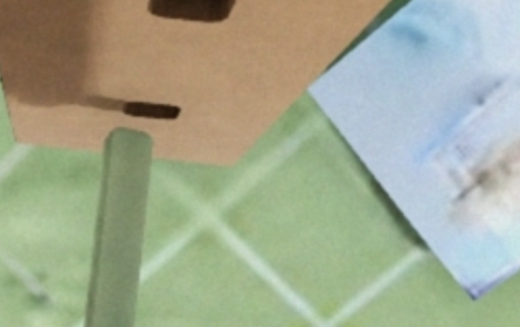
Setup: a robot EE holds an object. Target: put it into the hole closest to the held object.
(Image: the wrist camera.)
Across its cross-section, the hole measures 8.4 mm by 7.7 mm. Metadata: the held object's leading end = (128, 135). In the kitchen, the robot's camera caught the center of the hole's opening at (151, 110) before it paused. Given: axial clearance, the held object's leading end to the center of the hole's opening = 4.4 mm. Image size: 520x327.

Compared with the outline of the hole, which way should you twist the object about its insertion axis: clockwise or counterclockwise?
Twist it counterclockwise.
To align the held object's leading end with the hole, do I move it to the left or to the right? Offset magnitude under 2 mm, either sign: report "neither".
Right
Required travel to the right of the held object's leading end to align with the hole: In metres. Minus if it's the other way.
0.0029
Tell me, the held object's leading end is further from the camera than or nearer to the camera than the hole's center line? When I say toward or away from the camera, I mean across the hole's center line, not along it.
Nearer
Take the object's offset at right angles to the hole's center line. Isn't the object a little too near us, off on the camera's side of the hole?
Yes
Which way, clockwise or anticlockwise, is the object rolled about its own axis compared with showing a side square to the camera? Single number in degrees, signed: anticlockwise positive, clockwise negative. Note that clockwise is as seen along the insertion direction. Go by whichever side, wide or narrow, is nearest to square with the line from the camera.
-15
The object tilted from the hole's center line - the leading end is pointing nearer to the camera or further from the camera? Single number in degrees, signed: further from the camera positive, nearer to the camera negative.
11
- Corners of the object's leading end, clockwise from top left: (112, 122), (157, 131), (144, 147), (101, 139)
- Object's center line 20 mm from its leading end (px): (115, 266)
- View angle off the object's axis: 65°
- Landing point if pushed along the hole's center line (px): (132, 105)
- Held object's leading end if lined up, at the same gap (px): (148, 140)
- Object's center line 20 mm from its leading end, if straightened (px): (114, 271)
